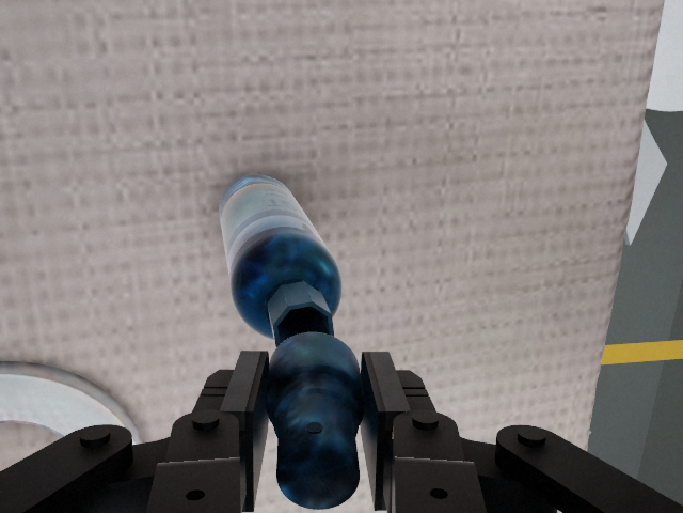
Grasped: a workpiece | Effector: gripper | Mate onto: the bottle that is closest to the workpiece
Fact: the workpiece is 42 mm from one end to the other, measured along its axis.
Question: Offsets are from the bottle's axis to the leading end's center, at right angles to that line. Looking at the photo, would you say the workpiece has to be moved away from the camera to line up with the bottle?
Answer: No
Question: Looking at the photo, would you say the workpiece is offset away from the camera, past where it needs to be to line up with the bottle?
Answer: Yes
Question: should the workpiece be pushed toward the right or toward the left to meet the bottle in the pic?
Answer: toward the right
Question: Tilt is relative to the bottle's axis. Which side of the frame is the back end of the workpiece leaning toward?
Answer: Left
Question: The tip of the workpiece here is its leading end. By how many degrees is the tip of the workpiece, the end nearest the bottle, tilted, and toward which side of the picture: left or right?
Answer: 11° to the right
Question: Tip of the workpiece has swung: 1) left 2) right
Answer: 2
